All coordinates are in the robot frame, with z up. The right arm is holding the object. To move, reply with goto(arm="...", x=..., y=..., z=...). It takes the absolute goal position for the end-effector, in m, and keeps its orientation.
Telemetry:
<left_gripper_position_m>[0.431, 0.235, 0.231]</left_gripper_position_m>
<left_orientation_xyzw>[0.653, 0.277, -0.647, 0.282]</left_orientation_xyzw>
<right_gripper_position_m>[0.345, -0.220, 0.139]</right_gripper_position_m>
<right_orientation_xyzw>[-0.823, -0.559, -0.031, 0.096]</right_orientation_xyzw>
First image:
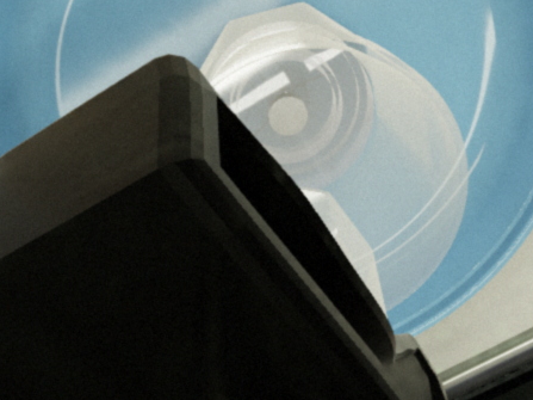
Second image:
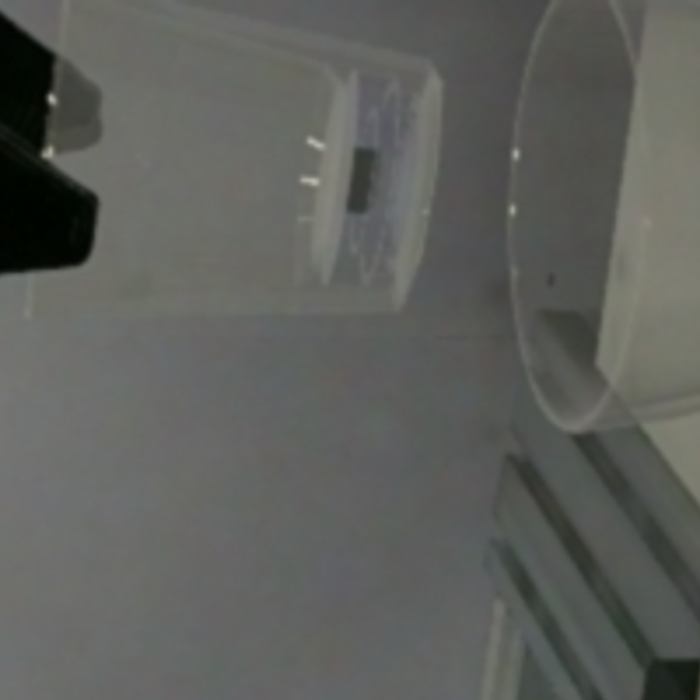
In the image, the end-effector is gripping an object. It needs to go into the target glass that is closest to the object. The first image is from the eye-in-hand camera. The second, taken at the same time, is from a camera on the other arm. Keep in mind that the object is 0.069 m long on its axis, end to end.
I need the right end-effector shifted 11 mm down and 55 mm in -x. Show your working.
Now at [0.345, -0.220, 0.139]
Move by [-0.055, 0.000, -0.011]
x: 0.345 - 0.055 = 0.290
y: -0.220 + 0.000 = -0.220
z: 0.139 - 0.011 = 0.128
So: goto(arm="right", x=0.290, y=-0.220, z=0.128)
